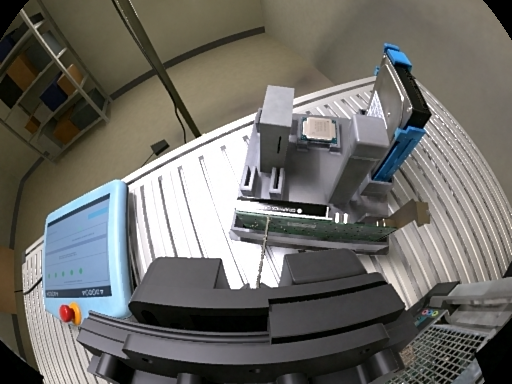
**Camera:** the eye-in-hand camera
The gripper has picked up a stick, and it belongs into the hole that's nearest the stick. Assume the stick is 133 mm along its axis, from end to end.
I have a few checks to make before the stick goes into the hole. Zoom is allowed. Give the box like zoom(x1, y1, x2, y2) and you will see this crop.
zoom(200, 80, 420, 300)
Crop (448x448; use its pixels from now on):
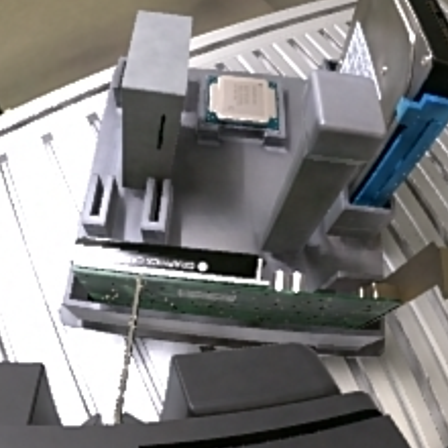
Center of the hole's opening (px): (160, 133)
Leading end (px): (139, 285)
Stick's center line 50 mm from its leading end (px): (120, 401)
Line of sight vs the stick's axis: 69.8 degrees
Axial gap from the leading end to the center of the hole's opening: 86.2 mm
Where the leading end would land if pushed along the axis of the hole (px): (162, 124)
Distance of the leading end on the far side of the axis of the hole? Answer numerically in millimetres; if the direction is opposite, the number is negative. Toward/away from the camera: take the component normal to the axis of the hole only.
-7.9
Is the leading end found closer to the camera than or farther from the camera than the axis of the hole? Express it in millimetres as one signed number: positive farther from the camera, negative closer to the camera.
-7.9
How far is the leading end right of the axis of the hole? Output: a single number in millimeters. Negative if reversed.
0.4
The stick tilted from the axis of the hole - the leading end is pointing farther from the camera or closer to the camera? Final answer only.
Farther
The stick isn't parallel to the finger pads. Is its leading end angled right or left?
Right
